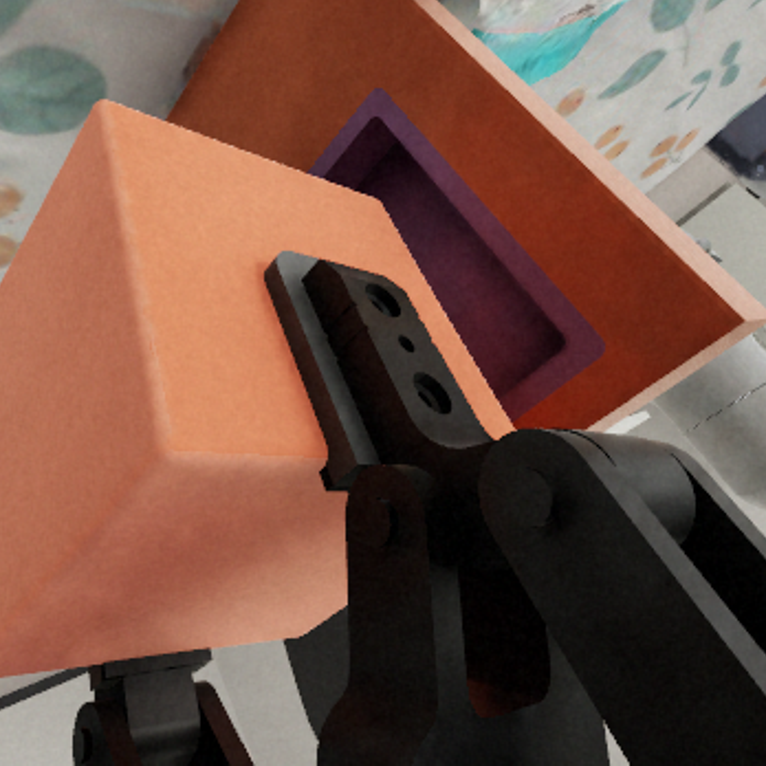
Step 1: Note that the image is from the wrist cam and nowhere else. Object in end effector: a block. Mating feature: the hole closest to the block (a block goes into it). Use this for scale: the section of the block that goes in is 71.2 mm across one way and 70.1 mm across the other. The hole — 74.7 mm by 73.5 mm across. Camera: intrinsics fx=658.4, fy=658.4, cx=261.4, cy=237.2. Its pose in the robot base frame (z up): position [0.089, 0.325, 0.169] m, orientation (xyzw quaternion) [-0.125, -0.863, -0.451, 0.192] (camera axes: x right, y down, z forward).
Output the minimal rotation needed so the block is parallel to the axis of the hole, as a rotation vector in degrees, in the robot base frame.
[-9, -10, 0]

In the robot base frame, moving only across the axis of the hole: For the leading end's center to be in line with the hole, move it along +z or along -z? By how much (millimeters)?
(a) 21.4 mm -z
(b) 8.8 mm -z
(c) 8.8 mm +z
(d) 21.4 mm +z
a

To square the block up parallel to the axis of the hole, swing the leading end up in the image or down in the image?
up

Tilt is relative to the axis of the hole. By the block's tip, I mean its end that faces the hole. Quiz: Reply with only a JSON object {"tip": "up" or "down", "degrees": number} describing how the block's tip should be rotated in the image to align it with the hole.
{"tip": "up", "degrees": 11}

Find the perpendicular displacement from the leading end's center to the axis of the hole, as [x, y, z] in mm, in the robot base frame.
[-4.5, -5.3, -21.4]

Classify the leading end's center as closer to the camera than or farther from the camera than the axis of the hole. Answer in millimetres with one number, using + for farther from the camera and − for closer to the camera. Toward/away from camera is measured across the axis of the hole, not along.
-5.1

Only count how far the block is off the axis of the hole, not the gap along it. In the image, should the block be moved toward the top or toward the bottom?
Top

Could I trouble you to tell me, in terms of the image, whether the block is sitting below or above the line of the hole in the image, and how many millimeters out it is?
Below, 21.9 mm

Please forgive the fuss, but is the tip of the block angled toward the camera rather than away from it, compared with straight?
Yes

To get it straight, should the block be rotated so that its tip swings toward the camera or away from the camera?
Away from the camera
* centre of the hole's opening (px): [360, 314]
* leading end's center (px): [343, 409]
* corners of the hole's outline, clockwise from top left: [375, 112], [570, 343], [345, 518], [226, 295]
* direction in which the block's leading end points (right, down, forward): [0.80, 0.23, 0.55]
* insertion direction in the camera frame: [0.71, 0.07, 0.70]
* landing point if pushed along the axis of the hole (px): [388, 400]
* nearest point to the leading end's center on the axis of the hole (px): [315, 315]
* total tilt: 14°
